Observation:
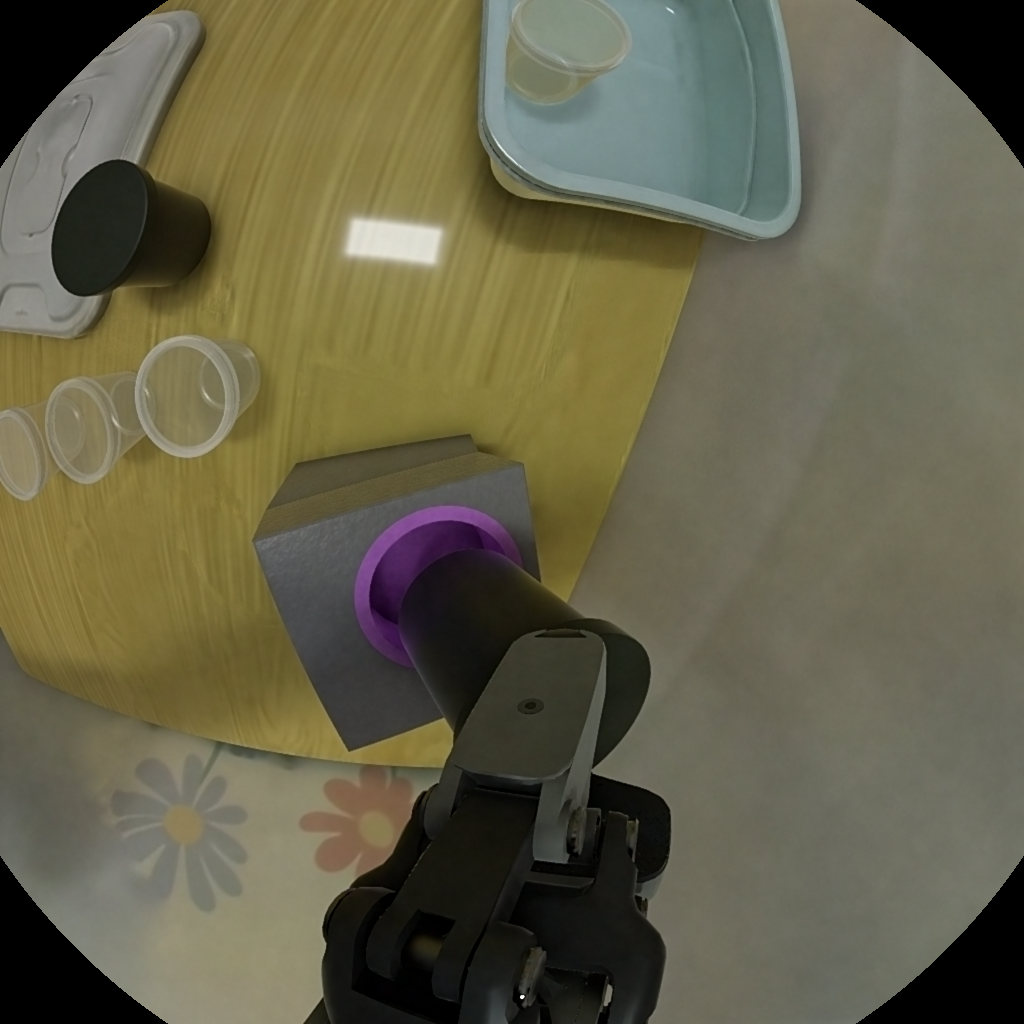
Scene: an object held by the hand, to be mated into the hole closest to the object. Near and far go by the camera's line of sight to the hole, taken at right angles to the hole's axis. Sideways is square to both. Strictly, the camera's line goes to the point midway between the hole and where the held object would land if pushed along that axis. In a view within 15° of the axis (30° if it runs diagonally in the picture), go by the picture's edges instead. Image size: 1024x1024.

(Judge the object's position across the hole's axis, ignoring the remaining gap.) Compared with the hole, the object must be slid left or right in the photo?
Left

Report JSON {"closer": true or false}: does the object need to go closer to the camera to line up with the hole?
{"closer": true}

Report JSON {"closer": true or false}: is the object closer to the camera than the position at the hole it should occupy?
{"closer": false}

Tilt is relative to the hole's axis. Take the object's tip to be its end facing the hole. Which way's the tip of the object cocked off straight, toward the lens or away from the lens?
Toward

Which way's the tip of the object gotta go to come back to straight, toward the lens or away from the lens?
Away
